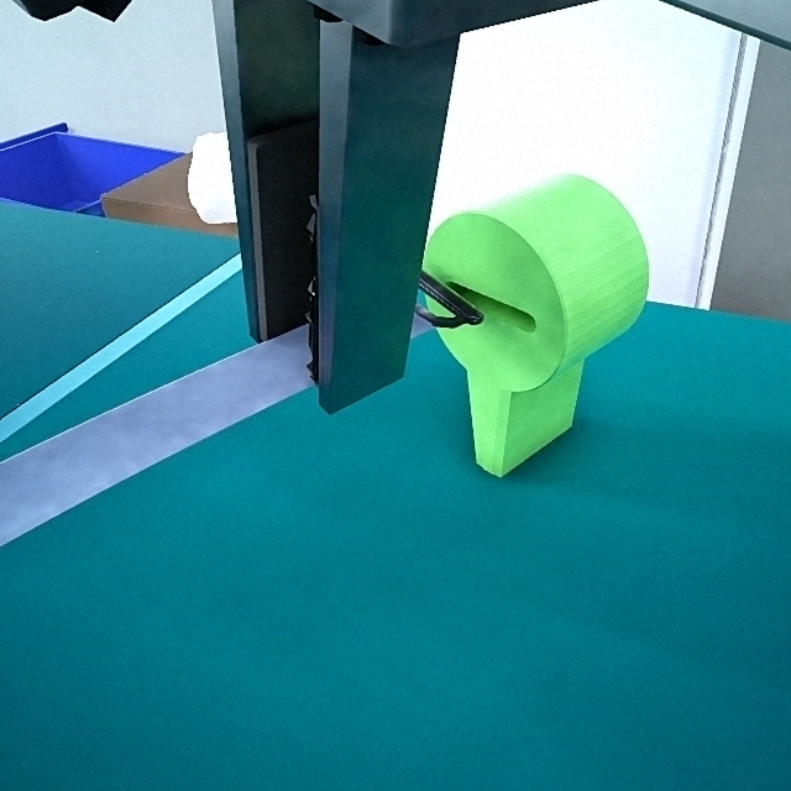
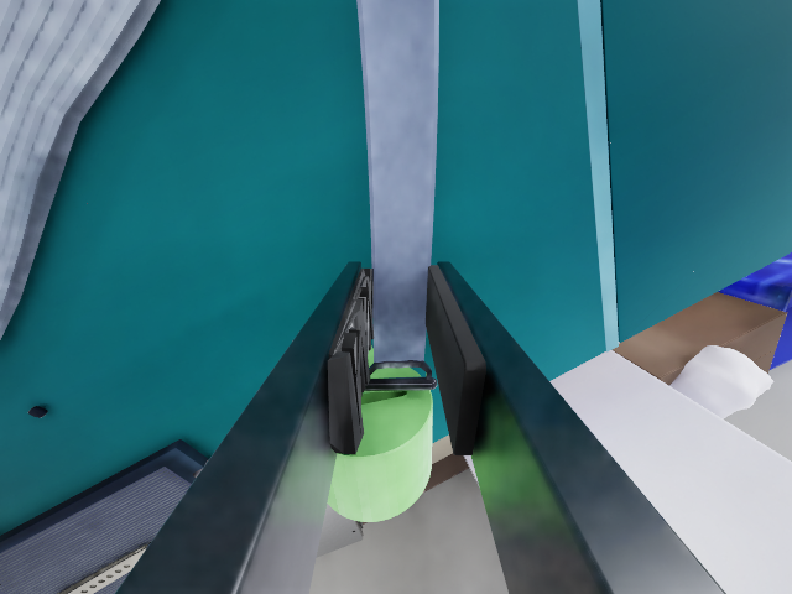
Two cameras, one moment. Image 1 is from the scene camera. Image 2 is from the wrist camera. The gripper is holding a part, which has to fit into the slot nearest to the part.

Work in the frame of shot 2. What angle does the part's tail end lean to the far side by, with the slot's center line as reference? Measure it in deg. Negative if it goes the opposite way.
+1
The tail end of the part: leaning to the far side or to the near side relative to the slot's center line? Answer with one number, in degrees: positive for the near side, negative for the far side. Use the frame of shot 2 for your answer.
-1
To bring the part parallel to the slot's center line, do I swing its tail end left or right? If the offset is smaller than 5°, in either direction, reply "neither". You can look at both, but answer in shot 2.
neither
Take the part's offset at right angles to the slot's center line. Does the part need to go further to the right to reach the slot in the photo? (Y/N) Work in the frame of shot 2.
N
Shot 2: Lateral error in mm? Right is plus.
11 mm
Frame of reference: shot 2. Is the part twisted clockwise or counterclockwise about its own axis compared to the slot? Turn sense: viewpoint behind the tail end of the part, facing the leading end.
clockwise
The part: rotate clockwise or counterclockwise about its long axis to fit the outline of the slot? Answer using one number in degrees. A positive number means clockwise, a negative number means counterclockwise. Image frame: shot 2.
-13
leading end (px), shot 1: (446, 288)
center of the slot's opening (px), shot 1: (487, 305)
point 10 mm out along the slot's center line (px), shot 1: (458, 321)
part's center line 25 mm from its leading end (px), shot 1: (367, 329)
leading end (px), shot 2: (398, 389)
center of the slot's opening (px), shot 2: (368, 397)
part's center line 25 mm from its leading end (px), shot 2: (395, 327)
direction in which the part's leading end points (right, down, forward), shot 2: [0.04, 0.91, 0.40]
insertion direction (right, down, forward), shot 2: [0.04, 0.91, 0.41]
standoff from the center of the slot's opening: 3 mm
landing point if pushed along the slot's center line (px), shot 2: (398, 396)
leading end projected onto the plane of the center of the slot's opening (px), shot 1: (455, 284)
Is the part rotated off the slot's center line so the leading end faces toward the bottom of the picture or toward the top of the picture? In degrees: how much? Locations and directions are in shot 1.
0°
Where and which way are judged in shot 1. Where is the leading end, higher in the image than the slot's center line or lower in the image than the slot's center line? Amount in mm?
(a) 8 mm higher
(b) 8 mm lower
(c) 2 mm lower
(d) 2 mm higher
a
